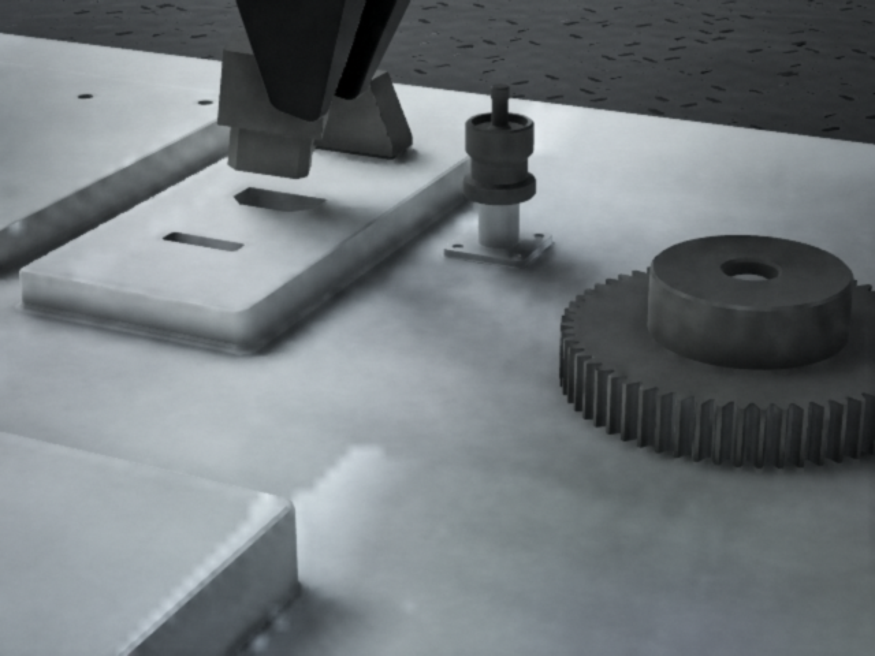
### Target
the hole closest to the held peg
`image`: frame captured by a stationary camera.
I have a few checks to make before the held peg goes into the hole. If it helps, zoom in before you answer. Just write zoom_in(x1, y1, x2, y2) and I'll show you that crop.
zoom_in(180, 80, 360, 260)
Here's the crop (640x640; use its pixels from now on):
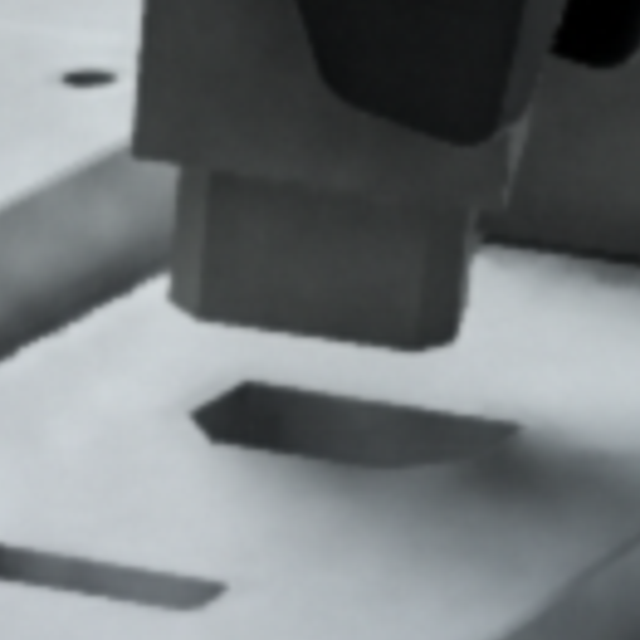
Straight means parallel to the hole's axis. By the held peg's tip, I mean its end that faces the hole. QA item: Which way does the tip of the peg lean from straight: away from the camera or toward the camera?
The tip leans 6° away from the camera.
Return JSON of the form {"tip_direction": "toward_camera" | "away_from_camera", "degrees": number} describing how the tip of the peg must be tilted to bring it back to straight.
{"tip_direction": "toward_camera", "degrees": 6}
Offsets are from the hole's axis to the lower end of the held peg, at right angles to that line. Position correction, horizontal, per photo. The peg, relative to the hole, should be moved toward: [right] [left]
Right
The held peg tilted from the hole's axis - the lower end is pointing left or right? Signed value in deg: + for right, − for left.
-7
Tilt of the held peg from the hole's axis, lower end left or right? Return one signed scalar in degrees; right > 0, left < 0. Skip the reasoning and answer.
-7
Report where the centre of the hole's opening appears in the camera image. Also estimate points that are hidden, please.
[342, 427]
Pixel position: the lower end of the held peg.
[315, 309]
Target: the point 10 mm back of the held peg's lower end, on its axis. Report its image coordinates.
[331, 147]
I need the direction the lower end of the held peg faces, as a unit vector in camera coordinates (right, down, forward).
[-0.13, 0.87, 0.47]
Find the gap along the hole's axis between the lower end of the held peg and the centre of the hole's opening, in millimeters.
6.8 mm
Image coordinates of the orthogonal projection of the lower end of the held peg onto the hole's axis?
[337, 315]
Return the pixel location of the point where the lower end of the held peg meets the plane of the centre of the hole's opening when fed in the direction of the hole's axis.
[320, 421]
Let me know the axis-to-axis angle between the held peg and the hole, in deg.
9°
